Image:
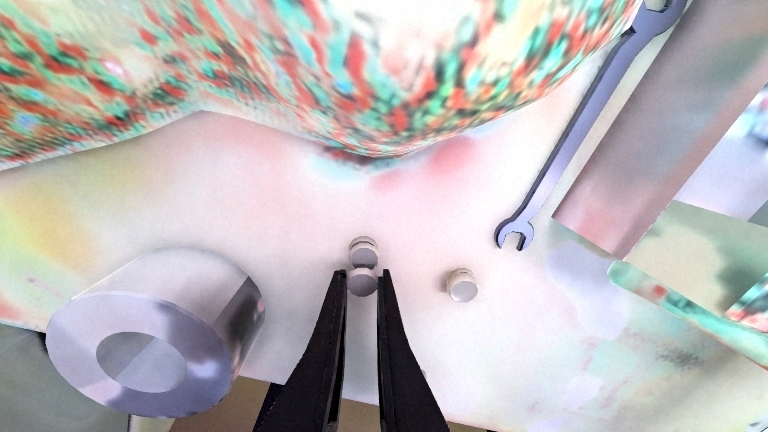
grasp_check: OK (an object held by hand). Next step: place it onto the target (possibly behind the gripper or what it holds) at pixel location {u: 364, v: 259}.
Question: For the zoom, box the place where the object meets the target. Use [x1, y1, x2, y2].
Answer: [310, 220, 410, 320]
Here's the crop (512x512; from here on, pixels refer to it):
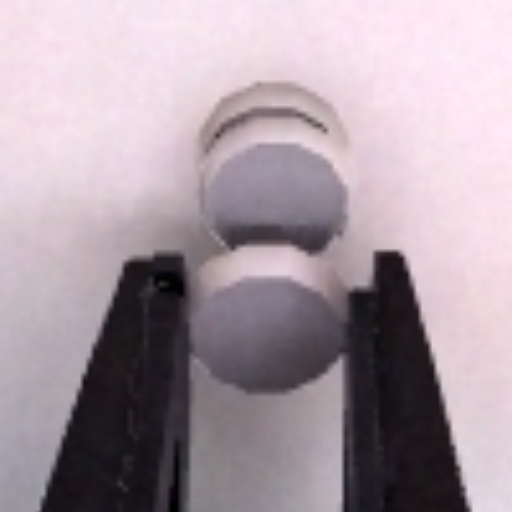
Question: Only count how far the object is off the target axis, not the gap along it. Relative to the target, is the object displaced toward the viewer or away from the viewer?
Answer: Away from the viewer
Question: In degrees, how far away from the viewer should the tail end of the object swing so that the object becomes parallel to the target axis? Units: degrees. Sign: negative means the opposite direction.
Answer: -5
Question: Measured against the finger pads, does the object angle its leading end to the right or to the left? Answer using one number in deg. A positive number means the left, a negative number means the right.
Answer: 0
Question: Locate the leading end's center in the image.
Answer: [268, 304]
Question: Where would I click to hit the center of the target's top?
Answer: [276, 203]
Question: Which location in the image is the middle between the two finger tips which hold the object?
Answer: [267, 291]
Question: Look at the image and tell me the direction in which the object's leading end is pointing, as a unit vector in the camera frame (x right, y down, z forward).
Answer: [-0.04, -0.46, 0.89]
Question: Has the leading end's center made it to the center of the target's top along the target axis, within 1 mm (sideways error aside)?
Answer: no
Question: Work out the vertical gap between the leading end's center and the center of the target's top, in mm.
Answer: 8 mm
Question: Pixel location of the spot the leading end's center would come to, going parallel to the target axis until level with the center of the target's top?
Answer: [272, 255]
